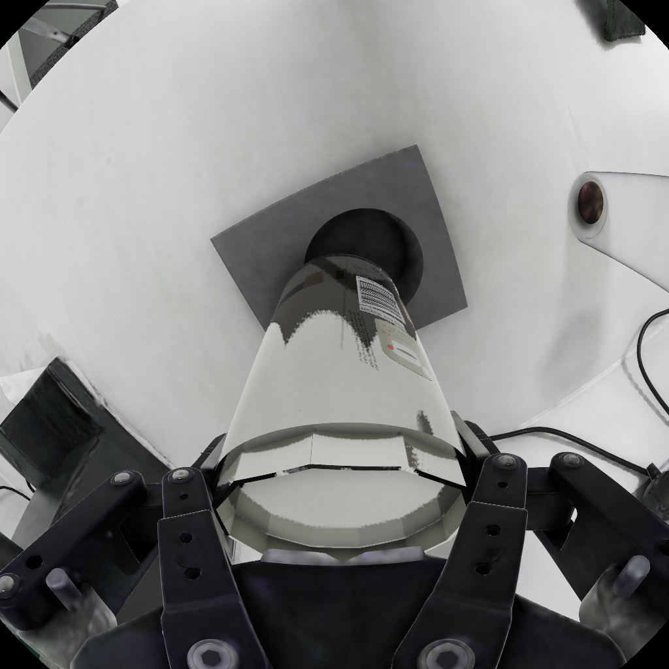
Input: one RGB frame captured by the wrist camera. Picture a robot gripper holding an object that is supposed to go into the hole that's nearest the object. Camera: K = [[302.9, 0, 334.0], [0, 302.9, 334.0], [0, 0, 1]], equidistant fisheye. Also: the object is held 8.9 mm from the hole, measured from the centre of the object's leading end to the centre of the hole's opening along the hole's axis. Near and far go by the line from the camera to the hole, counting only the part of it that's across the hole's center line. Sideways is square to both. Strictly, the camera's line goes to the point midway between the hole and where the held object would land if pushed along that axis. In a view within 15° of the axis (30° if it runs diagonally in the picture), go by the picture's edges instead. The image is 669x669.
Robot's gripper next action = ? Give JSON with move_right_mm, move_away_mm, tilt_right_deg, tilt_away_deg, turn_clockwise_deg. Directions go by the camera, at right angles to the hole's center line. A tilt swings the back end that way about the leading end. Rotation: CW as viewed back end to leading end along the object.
{"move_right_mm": 24.6, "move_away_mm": -16.1, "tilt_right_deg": 6, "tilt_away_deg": 1, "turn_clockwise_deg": 0}
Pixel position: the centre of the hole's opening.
[365, 269]
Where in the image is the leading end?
[340, 313]
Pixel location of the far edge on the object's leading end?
[361, 359]
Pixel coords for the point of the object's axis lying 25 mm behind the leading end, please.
[340, 333]
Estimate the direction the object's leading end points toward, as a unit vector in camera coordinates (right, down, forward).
[0.01, -0.50, 0.87]
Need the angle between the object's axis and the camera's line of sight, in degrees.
26
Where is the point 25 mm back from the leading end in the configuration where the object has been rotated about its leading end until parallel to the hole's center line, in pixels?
[345, 332]
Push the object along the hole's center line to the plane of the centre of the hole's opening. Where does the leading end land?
[338, 307]
